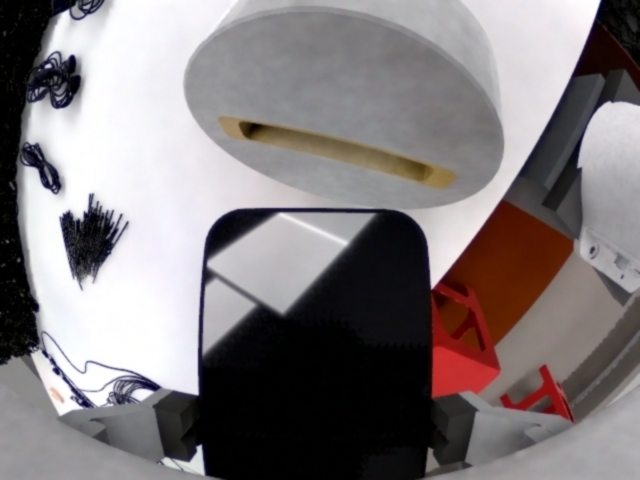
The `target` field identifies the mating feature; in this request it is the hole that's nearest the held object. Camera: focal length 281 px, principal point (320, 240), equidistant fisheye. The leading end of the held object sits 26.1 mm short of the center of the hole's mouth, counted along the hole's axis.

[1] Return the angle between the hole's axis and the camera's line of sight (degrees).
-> 61°

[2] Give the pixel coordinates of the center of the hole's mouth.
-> (333, 148)

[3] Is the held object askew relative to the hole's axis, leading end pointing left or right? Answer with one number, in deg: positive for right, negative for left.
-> -14

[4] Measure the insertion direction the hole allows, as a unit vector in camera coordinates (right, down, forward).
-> [0.26, -0.95, 0.18]

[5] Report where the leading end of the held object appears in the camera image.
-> (316, 211)

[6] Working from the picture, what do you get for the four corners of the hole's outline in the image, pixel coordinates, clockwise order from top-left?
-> (236, 120), (436, 168), (424, 182), (244, 138)

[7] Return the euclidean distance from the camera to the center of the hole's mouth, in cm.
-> 10.6 cm

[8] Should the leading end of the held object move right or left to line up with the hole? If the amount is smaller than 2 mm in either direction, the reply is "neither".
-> neither

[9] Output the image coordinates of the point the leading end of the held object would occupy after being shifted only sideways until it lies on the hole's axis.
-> (314, 213)

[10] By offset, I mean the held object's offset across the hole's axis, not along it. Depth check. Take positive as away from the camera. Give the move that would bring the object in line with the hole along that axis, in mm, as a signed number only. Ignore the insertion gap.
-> +3.7

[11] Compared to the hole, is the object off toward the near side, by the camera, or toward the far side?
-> Toward the near side, 3.7 mm.

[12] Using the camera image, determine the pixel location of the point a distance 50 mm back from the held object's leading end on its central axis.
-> (314, 369)

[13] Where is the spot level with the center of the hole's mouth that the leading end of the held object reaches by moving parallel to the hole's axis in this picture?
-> (335, 144)

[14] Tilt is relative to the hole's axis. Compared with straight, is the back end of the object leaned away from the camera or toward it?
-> Toward the camera

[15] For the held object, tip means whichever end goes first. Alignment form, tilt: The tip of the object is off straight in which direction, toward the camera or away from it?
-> The tip is off straight by 7° away from the camera.
